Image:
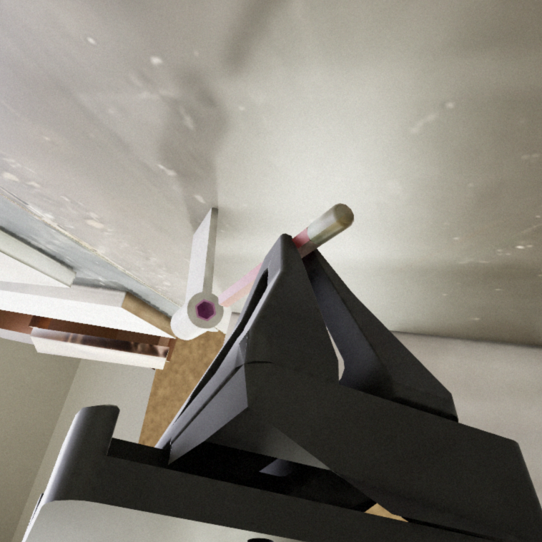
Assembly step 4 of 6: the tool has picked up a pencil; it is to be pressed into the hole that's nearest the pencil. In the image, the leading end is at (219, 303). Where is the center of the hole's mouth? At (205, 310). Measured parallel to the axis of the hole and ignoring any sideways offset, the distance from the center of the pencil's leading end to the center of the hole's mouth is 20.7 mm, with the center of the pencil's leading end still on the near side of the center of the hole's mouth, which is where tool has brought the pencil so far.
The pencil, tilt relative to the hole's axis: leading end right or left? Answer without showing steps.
Left
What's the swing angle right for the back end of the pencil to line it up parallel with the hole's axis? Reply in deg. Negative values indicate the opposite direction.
-2
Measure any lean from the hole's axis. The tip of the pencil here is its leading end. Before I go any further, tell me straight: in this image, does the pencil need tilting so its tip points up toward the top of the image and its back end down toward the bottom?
Yes
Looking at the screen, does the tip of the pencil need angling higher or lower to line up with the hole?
Higher
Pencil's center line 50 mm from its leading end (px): (255, 278)
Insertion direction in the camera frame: [-0.38, 0.26, 0.89]
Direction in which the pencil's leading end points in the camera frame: [-0.41, 0.29, 0.87]
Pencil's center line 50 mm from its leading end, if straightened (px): (251, 281)
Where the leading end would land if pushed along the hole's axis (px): (209, 310)
